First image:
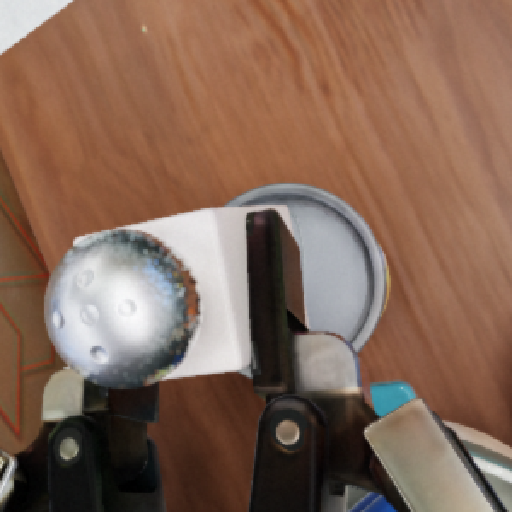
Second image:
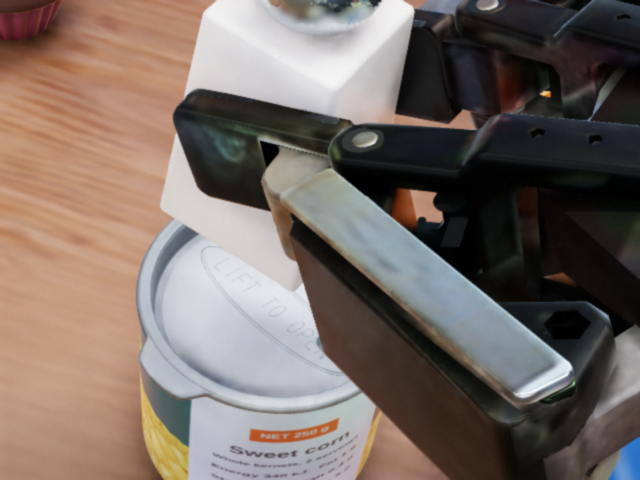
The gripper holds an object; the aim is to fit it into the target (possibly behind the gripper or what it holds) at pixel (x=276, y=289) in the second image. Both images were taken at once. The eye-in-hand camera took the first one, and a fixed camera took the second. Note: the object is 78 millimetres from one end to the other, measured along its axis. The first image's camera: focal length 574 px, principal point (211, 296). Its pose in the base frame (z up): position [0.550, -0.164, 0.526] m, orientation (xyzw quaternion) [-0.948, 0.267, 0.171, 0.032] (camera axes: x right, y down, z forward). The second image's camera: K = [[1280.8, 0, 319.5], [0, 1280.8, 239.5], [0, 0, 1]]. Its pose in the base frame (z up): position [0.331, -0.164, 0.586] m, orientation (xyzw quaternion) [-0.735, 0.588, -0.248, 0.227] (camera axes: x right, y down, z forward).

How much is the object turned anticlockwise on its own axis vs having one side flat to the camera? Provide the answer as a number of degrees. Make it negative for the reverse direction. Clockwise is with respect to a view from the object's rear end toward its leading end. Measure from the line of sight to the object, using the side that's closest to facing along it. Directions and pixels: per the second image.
-25
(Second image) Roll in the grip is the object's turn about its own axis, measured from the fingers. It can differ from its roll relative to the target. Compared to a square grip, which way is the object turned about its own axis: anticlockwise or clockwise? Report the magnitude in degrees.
0°
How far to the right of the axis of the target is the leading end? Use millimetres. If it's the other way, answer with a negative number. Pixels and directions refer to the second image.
-3.3
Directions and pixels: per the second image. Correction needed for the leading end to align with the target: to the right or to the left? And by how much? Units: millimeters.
Right, 3.3 mm
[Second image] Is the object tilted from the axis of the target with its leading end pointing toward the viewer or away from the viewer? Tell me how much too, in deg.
Away, 1°
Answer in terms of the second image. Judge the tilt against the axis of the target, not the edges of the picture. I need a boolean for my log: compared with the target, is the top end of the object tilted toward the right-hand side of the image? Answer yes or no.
yes
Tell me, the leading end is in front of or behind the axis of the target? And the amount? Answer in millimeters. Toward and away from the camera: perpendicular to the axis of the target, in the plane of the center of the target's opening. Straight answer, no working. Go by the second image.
In front, 2.2 mm
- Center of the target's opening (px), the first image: (279, 284)
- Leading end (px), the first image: (237, 281)
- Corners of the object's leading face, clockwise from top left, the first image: (168, 230), (288, 204), (311, 335), (190, 352)
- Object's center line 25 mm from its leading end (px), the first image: (207, 288)
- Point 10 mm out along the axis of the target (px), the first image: (272, 284)
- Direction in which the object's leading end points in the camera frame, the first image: [0.32, -0.09, 0.94]
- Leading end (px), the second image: (271, 203)
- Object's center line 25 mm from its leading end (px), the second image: (287, 124)
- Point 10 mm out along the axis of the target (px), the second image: (279, 264)
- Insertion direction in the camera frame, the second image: [-0.10, 0.63, 0.77]
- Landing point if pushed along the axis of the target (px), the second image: (261, 295)
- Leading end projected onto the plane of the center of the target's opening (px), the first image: (268, 280)
